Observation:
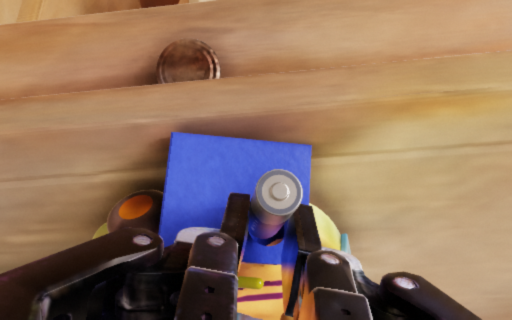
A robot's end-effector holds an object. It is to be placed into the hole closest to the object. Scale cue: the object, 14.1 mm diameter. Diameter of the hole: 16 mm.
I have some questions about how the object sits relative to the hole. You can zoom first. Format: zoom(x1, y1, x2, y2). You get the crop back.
zoom(210, 180, 310, 280)
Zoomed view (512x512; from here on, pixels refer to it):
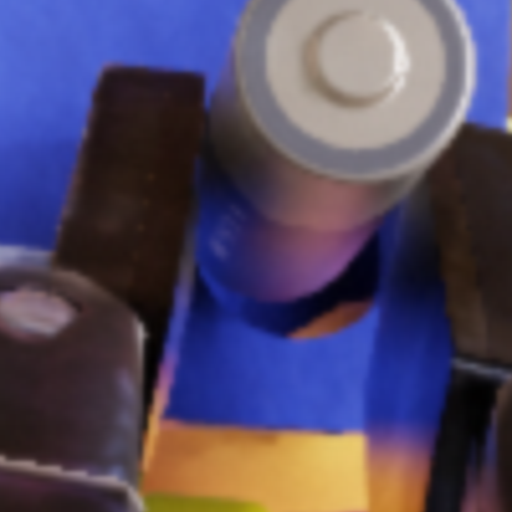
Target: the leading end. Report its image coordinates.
[270, 208]
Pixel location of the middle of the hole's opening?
[298, 231]
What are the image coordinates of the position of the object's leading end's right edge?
[364, 209]
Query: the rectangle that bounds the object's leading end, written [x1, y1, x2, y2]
[177, 116, 363, 301]
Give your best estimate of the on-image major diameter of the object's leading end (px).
188
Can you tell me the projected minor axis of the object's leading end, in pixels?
183
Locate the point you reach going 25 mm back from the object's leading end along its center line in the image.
[307, 143]
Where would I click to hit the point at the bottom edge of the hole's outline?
[299, 339]
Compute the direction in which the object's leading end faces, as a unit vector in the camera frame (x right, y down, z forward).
[-0.08, 0.29, 0.95]
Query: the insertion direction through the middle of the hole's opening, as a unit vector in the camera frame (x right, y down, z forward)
[-0.08, 0.28, 0.96]
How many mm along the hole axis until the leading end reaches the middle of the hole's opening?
Can't tell exactly from nearly end-on: roughly 0 to 9 mm. A side view would settle it.
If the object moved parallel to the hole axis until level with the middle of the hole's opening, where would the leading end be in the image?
[269, 211]
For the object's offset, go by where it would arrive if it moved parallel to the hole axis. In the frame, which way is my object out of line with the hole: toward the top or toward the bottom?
top
